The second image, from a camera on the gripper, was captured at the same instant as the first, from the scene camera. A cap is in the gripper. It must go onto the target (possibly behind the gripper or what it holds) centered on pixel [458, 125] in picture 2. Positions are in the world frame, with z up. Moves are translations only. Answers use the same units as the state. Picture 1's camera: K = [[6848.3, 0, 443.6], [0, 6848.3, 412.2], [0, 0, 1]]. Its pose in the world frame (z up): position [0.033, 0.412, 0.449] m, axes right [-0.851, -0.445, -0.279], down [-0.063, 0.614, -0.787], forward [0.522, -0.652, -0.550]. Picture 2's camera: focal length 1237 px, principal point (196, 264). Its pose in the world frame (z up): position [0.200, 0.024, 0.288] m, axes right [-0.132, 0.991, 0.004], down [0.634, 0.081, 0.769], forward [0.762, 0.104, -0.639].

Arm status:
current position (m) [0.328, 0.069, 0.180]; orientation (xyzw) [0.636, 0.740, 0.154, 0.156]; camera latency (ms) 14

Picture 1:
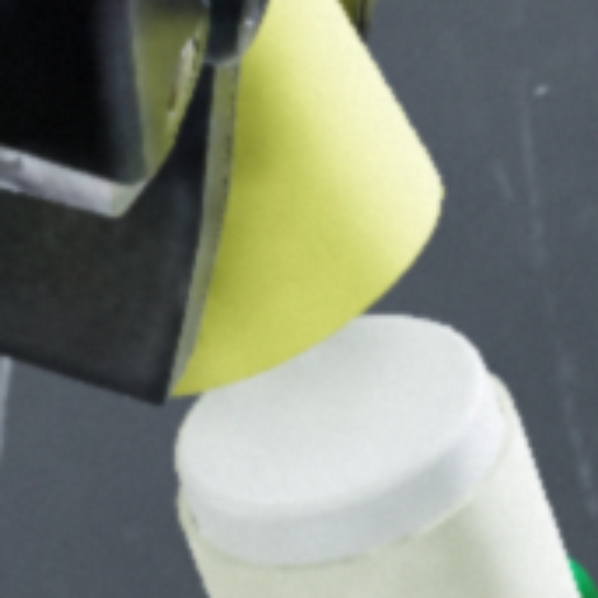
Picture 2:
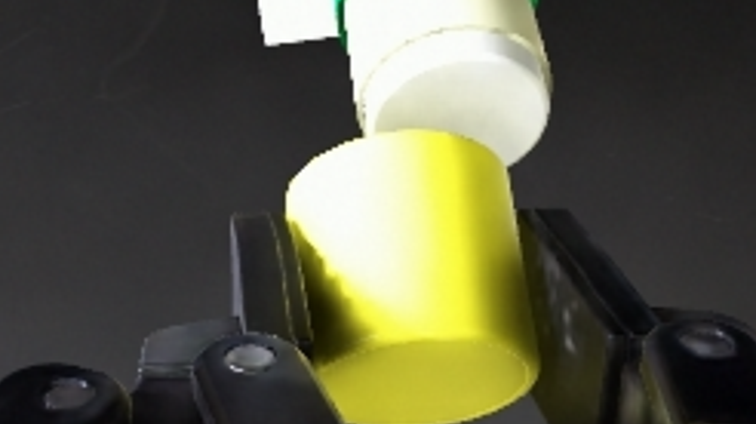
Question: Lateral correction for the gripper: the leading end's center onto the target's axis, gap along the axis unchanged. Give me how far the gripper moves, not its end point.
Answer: [-0.007, 0.008, 0.000]
